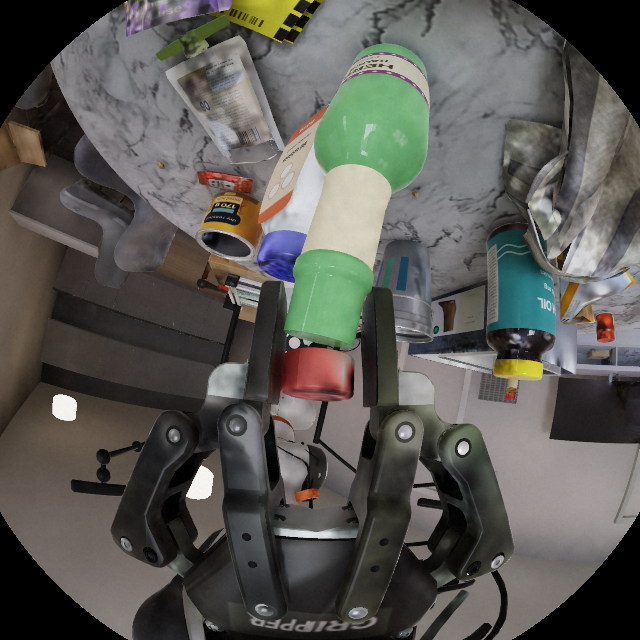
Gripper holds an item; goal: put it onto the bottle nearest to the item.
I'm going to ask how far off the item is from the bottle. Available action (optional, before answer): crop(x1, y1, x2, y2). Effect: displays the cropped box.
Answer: crop(240, 280, 370, 410)
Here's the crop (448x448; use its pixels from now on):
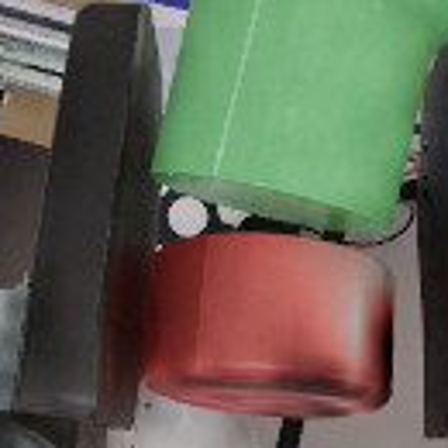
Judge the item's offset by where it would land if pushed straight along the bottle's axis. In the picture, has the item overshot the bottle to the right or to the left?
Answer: It has overshot to the right.
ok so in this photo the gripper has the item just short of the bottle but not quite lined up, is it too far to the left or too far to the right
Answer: too far to the right
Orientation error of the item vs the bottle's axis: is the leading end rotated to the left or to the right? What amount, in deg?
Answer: Left, 7°
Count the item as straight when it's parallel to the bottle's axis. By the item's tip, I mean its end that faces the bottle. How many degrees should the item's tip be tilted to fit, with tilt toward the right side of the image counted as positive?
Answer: 7°
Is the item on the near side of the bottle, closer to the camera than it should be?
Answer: No
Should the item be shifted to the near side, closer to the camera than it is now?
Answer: Yes
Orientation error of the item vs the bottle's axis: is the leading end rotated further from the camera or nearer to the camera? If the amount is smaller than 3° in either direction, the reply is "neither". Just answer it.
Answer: Further
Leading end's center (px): (273, 274)
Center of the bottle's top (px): (269, 206)
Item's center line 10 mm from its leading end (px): (264, 371)
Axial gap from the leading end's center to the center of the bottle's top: 5 mm
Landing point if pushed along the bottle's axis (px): (284, 225)
